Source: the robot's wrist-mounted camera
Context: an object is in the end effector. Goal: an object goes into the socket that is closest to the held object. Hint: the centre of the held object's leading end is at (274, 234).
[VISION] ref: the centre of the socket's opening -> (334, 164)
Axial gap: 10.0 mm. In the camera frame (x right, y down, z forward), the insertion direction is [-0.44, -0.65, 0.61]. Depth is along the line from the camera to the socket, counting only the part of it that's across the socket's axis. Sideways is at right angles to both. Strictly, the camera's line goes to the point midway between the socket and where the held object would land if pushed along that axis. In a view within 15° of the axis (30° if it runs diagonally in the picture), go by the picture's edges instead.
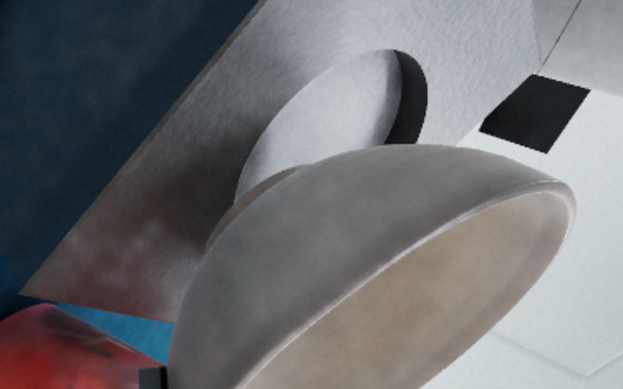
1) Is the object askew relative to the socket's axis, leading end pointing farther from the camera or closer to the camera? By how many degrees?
Closer, 0.7 deg
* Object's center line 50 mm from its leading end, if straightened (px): (376, 359)
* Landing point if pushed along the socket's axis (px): (259, 214)
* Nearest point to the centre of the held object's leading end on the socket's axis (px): (352, 182)
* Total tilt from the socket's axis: 0.7 deg
